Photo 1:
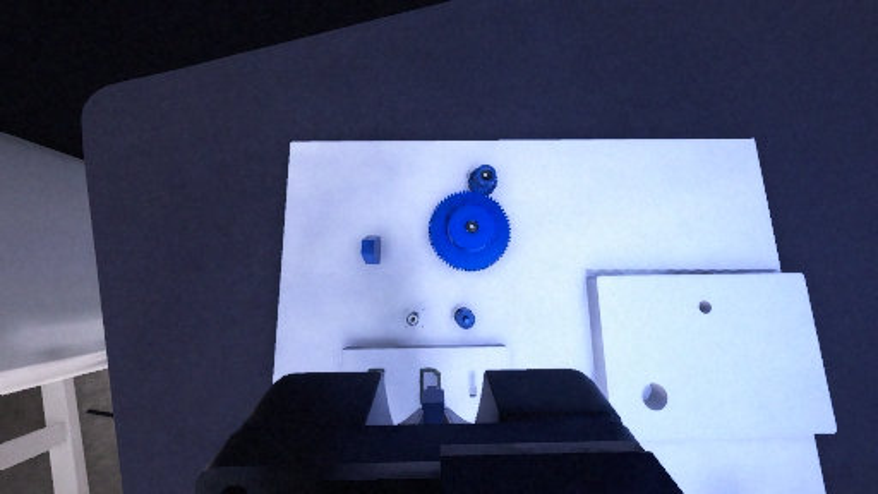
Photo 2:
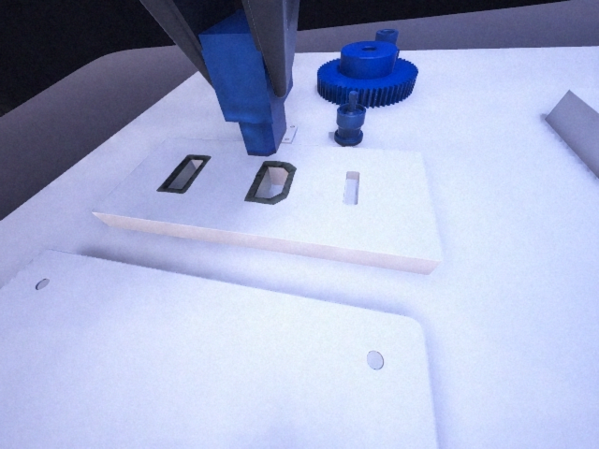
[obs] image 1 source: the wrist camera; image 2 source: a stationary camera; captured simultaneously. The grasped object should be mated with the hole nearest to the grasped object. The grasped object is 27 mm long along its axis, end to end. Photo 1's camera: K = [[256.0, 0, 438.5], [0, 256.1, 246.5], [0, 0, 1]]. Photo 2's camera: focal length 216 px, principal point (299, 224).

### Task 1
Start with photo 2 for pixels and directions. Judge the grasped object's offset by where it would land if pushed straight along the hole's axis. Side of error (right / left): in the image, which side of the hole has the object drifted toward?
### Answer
Right
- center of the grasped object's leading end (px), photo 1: (433, 400)
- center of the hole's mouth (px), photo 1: (430, 385)
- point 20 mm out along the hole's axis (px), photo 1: (429, 399)
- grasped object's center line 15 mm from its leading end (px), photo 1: (433, 412)
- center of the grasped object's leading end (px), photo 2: (269, 139)
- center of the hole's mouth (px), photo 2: (272, 180)
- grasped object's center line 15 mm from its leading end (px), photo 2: (258, 84)
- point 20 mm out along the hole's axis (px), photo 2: (261, 129)
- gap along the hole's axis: 18 mm
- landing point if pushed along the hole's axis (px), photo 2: (278, 184)
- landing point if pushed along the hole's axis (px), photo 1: (433, 388)
